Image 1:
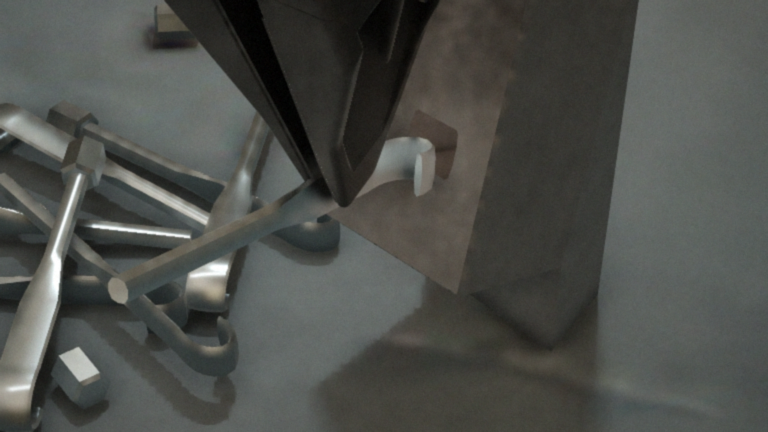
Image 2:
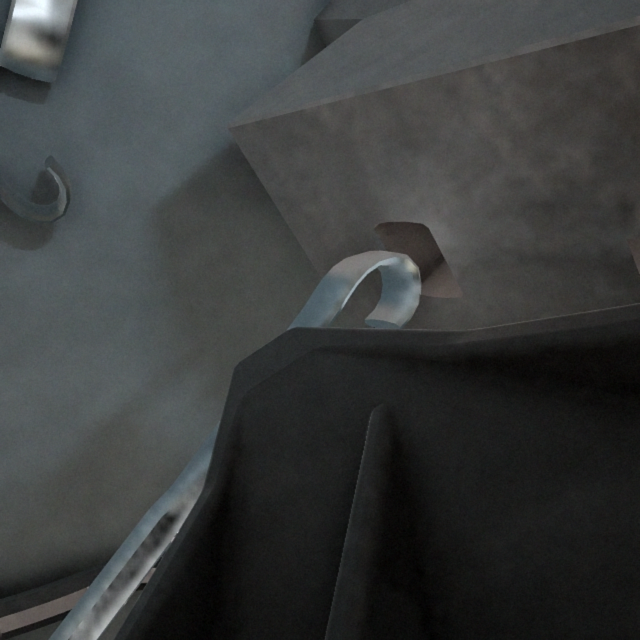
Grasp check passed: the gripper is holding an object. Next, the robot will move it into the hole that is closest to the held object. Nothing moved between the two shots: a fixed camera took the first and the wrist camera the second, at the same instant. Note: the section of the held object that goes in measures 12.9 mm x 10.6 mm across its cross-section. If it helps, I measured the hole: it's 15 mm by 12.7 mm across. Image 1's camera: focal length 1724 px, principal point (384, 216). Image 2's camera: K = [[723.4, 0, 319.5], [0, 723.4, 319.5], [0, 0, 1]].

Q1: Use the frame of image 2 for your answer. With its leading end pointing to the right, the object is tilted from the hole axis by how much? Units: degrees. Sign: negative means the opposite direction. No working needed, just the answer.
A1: -8
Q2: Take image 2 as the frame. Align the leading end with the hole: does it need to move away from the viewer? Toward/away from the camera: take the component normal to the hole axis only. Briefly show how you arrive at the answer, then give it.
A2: Image 2: leading end at (397, 259), hole at (417, 260)
Image 1: leading end at (424, 158), hole at (431, 144)
Let g be the gap along the axis, d the offset away from image 2's camera, and s the offset to the right in image 2
s ≈ -2.4 mm
In image 2 it looks 2.1 mm out along the axis: 0.85 g + 0.52 d + 0.01 s = 2.1
In image 1 it looks 3.0 mm across the axis (down is positive): 1.0 d + 0.03 s = 3.0
Solving: g = 0.6 mm, d = 3.1 mm
Answer: No
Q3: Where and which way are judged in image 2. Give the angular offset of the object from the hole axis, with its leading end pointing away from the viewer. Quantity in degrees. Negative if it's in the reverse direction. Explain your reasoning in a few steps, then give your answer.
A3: If it were straight, the object would be seen about 60° from end-on
It's seen about 68° from end-on
Its tail end leans 68 - 60 = 8° away from the viewer, so its leading end points toward the viewer
Answer: -8
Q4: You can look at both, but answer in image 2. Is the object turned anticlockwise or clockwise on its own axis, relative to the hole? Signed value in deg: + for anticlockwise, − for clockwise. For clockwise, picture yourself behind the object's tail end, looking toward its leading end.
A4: 7
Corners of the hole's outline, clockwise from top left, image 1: (414, 107), (460, 132), (448, 182), (403, 156)
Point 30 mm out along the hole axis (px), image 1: (338, 162)
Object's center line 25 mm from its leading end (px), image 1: (362, 188)
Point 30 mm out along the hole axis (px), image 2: (289, 391)
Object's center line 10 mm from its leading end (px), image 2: (362, 307)
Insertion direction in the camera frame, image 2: [0.66, -0.65, 0.39]
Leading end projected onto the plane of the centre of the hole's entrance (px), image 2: (400, 257)
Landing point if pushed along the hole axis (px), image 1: (426, 158)
